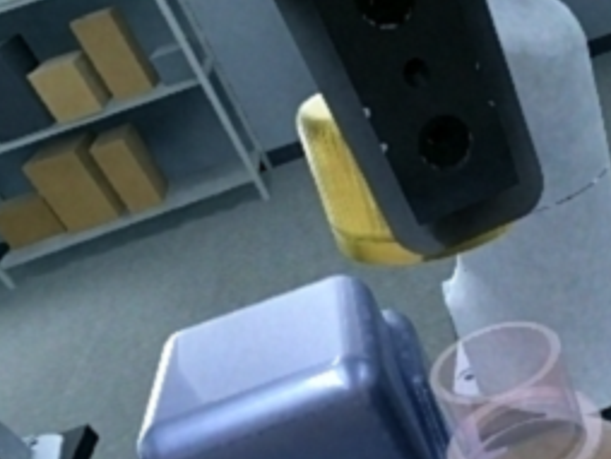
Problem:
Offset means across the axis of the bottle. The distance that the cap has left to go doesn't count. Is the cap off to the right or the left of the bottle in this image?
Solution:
The left
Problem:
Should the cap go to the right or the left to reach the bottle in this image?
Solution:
The right
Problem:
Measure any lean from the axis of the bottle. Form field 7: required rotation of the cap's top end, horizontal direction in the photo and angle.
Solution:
Left, 6°
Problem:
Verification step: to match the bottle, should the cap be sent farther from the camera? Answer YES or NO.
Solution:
NO
